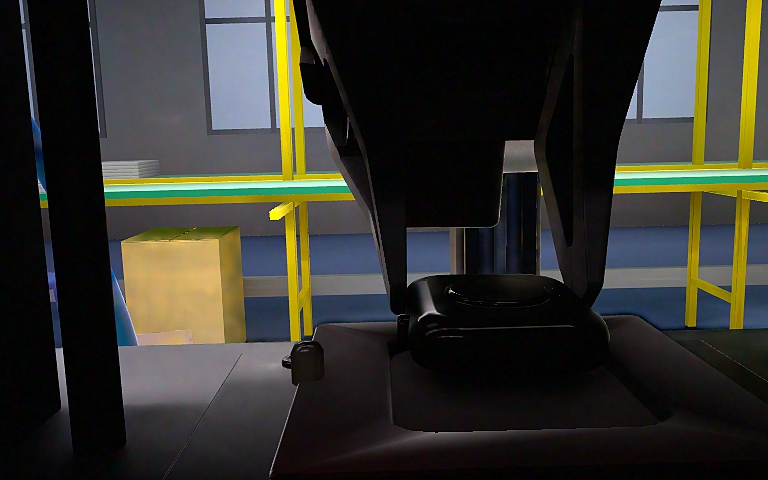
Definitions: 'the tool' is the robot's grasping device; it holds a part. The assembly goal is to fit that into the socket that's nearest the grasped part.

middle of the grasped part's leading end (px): (495, 339)
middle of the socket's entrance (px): (506, 371)
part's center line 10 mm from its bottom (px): (496, 294)
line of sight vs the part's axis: 71°
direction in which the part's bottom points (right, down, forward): [0.01, 0.98, 0.18]
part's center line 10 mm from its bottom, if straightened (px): (495, 294)
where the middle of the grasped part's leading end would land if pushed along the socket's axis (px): (495, 344)
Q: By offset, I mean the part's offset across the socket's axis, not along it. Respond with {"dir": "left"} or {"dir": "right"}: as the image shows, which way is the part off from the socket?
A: {"dir": "left"}
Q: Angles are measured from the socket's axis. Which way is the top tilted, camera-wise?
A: Toward the camera.
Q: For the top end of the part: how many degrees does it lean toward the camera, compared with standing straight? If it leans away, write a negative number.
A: +2°
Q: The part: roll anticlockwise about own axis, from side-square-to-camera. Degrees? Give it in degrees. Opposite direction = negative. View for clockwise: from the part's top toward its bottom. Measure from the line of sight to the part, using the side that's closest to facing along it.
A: 10
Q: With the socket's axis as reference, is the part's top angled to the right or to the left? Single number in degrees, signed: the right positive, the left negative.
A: 1
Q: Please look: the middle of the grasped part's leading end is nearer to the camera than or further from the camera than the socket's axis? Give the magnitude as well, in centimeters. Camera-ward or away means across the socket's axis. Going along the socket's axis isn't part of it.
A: 1.68 cm further
